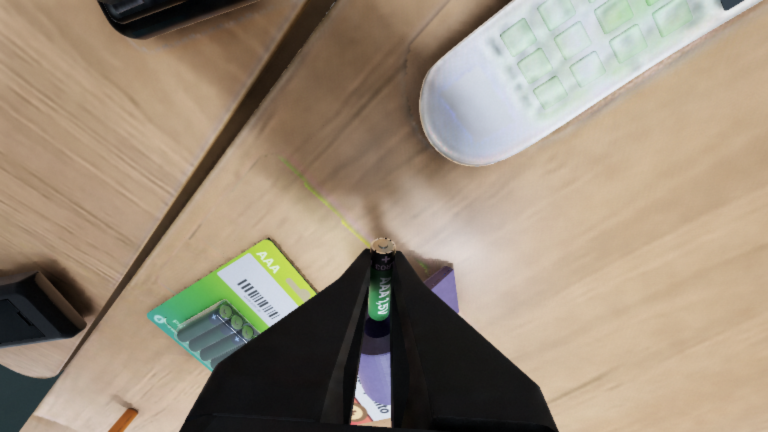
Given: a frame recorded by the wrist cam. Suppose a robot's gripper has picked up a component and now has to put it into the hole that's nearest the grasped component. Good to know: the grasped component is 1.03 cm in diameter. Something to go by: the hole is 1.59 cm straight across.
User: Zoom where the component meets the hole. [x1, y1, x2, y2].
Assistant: [300, 240, 410, 350]
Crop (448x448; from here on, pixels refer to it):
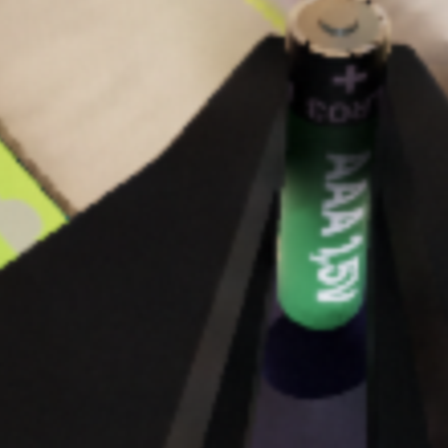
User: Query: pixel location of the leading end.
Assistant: (320, 293)
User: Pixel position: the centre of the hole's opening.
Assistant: (324, 344)
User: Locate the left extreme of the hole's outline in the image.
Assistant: (258, 365)
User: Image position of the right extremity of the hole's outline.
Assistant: (389, 323)
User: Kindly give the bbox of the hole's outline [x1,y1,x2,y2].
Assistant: [258, 294, 391, 399]
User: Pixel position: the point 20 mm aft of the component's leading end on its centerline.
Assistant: (328, 182)
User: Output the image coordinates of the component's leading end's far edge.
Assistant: (312, 257)
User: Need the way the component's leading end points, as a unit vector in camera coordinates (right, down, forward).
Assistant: [-0.05, 0.81, 0.59]
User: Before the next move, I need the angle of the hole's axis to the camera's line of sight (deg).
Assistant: 46.5°
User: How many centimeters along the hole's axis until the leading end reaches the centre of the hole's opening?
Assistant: 0.42 cm
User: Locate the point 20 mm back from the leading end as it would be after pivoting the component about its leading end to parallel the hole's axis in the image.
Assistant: (283, 157)
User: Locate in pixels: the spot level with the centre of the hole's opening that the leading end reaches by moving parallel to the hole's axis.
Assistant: (327, 319)
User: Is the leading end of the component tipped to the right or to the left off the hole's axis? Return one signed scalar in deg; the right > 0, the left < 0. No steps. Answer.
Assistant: -11.4
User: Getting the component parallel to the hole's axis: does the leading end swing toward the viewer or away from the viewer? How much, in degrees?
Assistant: toward, 15.6°
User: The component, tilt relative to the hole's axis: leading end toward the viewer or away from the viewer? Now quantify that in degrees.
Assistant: away, 15.6°
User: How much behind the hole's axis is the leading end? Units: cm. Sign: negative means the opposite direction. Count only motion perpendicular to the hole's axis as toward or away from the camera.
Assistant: 0.37
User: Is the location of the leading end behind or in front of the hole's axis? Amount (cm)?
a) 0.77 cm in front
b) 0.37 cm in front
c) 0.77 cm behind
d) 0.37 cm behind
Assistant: d
